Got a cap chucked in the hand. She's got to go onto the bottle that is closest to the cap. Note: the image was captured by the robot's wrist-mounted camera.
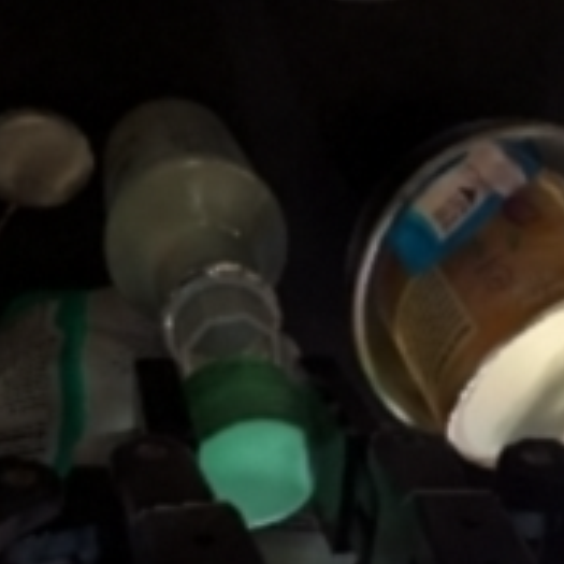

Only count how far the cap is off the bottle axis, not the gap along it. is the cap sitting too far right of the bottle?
no
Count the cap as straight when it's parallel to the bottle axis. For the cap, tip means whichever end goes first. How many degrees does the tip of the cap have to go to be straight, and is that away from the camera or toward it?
4.8°, away from the camera
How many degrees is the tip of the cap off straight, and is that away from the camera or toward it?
4.8°, toward the camera
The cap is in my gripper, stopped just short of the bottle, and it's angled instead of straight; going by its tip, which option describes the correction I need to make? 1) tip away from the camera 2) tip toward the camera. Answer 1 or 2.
1
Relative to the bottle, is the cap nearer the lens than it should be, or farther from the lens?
Farther
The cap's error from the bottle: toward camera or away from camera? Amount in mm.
Away from camera, 2.8 mm.
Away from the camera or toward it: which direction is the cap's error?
Away from the camera.
